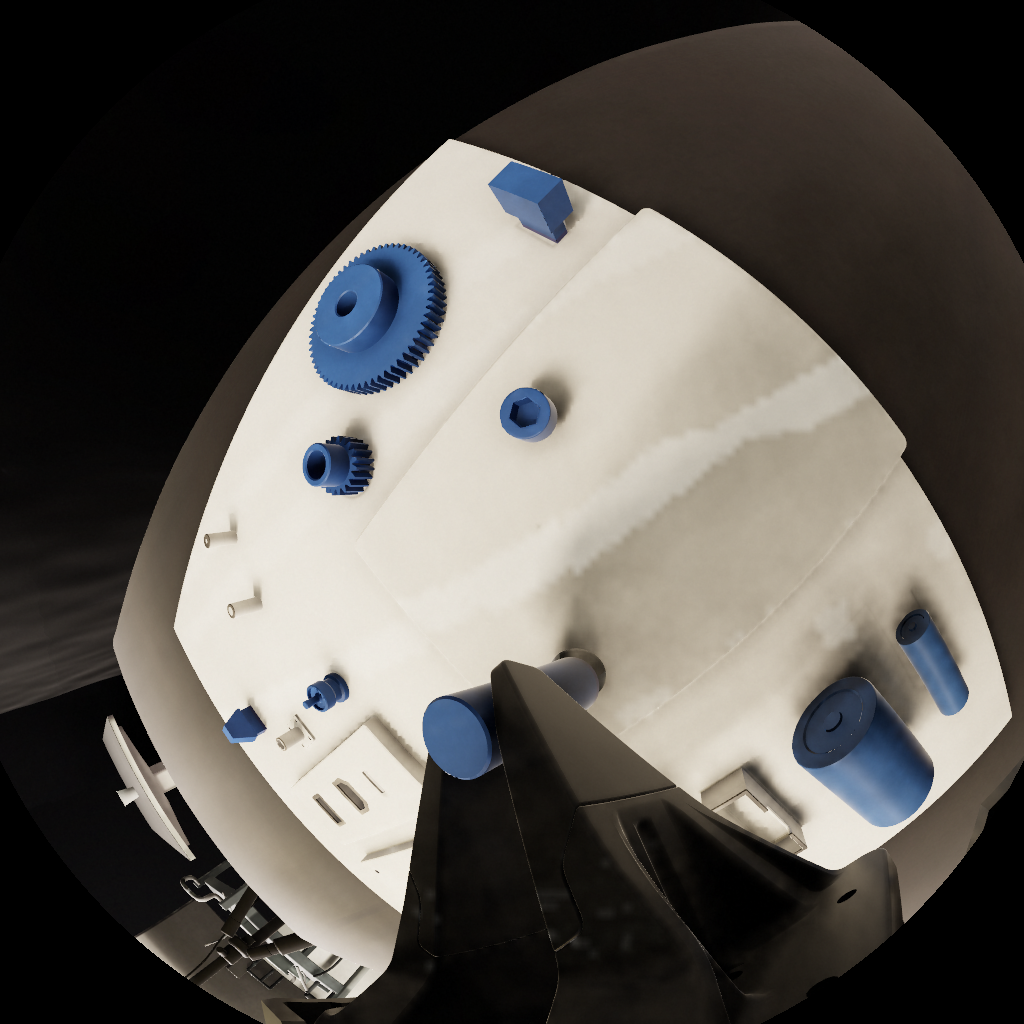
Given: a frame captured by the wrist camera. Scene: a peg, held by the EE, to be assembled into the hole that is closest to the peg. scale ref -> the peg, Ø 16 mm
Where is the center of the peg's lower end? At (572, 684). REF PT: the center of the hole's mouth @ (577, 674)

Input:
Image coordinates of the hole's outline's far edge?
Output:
(567, 697)

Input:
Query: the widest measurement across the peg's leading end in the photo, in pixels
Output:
56 px

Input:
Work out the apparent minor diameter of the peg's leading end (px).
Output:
51 px

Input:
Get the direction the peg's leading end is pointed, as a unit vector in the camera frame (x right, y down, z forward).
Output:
[0.55, 0.17, 0.82]

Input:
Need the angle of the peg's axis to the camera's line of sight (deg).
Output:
28 deg

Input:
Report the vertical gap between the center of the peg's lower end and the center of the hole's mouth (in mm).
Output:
7 mm

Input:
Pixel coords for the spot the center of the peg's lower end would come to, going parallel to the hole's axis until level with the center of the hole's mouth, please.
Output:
(577, 673)

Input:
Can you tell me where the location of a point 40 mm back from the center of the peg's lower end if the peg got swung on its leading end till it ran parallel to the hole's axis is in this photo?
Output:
(530, 777)

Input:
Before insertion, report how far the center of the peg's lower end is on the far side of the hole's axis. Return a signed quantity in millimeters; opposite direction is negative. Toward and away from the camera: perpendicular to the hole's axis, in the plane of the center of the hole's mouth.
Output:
0

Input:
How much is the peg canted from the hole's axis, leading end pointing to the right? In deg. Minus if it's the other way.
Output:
+18

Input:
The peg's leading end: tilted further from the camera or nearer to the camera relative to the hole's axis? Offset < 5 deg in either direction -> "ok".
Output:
further

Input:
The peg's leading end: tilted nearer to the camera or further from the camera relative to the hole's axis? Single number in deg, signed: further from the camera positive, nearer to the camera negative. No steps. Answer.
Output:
+8

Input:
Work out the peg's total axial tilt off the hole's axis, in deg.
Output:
19 deg
